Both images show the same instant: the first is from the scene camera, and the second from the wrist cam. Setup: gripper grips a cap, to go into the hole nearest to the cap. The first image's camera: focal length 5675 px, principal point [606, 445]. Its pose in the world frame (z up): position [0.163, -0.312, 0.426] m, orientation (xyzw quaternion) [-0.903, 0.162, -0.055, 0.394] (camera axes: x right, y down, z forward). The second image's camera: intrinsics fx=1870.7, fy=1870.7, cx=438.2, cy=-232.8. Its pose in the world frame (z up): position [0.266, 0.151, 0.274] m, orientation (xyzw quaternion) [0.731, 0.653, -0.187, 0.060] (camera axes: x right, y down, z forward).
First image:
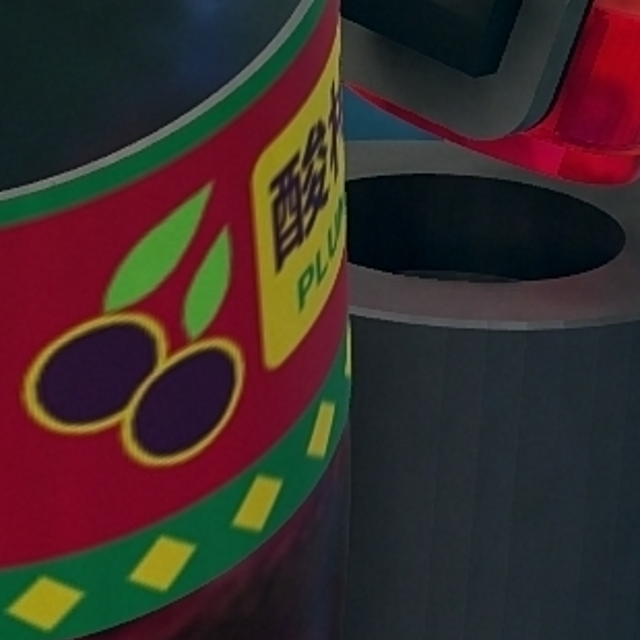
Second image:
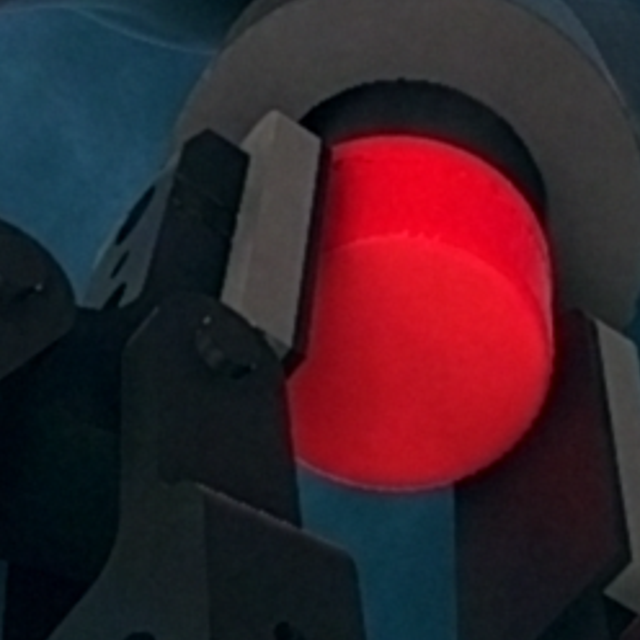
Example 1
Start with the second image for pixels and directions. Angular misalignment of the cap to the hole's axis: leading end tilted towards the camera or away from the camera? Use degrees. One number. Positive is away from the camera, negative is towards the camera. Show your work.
If it were straight, the cap would be seen about 17° from end-on
It's seen about 33° from end-on
Its rear end leans 33 - 17 = 16° away from the camera, so its leading end points towards the camera
=> -16
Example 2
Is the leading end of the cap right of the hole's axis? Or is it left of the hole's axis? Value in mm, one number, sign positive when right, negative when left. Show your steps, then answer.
Leading end at [398, 269], hole at [404, 223]
Gap along the axis ≈ 10.9 mm
Pushed straight in, it lands at [399, 238]
Its miss has a component of 4.1 px left
Scale that way ≈ 9.17 px/mm
Offset = 4.1 / 9.17 = 0.4 mm
=> -0.4
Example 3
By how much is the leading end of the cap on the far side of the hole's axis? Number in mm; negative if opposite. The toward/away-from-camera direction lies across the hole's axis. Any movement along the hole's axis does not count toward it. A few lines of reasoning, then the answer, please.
The second image: leading end at [398, 269], hole at [404, 223]
The first image: leading end at [484, 116], hole at [456, 226]
Let g be the gap along the axis, d the offset away from the second image's camera, and s the offset to the right in the second image
s ≈ -0.4 mm
In the second image it looks 4.6 mm out along the axis: 0.27 g + 0.96 d = 4.6
In the first image it looks 10.3 mm out along the axis: 0.95 g + 0.06 d + 0.3 s = 10.3
Solving: g = 10.9 mm, d = 1.7 mm
=> 1.7
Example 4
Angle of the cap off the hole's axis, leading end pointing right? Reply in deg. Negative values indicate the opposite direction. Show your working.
Leading end at [398, 269]
10 mm back along its center line: [394, 326]
If it were straight, that would be at [396, 300]
The difference has a component of 0.8 px left
At about 10.2 px/mm, that's 0.8 / 10.2 = 0.1 mm
Its rear end leans asin(0.1 / 10) = 1° that way, so its leading end points right
=> 1
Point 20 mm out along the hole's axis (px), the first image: [472, 20]
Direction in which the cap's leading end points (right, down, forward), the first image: [-0.35, 0.89, 0.28]
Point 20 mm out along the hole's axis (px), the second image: [402, 280]
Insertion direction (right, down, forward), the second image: [-0.01, -0.04, 1.00]
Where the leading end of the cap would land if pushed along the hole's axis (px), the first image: [475, 228]
